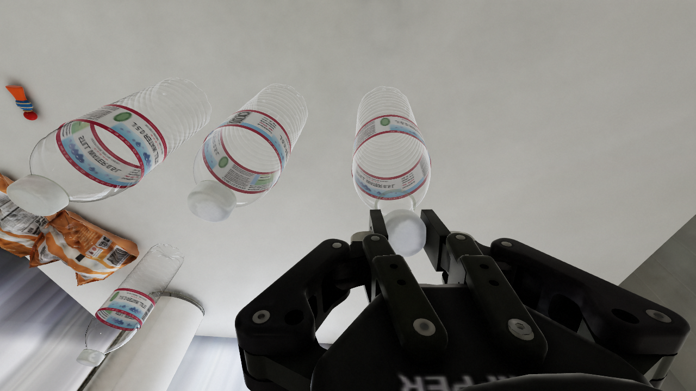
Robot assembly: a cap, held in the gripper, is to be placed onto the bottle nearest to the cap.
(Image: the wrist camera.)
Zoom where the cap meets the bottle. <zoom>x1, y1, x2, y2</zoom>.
<zoom>350, 170, 450, 270</zoom>
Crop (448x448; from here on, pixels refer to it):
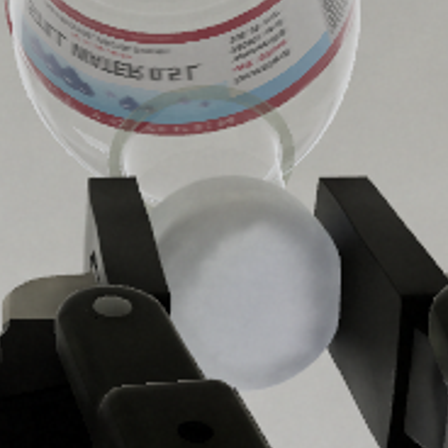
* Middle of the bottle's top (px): (207, 207)
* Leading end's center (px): (227, 271)
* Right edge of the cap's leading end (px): (327, 255)
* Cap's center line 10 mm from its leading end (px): (241, 294)
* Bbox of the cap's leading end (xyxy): [127, 173, 328, 366]
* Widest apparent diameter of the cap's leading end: 202 px
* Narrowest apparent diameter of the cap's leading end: 191 px
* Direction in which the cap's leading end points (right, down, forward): [0.01, -0.17, 0.99]
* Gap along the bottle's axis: 7.4 mm
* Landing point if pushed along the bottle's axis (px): (222, 235)
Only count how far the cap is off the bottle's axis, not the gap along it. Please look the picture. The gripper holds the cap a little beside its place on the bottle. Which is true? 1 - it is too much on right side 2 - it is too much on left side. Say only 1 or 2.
1
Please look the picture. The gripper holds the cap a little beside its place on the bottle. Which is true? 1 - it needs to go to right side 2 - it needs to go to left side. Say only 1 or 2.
2
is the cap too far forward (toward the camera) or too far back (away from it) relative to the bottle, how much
too far back, 5.8 mm
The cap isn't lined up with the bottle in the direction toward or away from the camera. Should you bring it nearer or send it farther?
Nearer
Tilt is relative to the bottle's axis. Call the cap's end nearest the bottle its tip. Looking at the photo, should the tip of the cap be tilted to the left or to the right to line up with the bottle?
To the right.
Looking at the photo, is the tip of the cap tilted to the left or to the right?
To the left.
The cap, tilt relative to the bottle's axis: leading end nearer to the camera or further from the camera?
Further
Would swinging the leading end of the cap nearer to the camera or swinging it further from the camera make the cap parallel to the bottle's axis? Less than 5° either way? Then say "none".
Nearer
